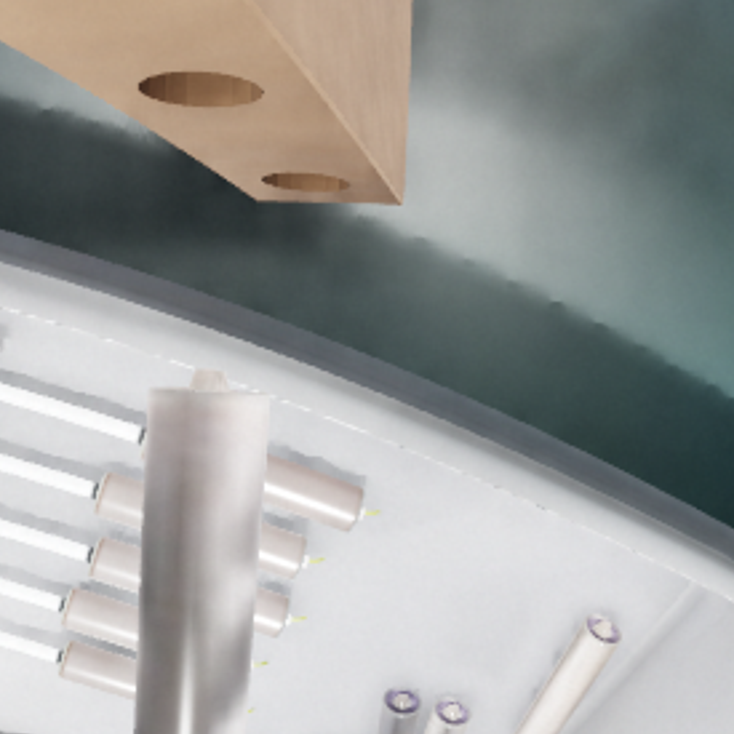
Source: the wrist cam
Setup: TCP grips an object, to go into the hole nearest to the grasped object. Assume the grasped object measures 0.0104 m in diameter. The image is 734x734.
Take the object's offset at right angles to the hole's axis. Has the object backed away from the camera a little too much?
No
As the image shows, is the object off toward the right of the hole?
Yes
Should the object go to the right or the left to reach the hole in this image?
The left
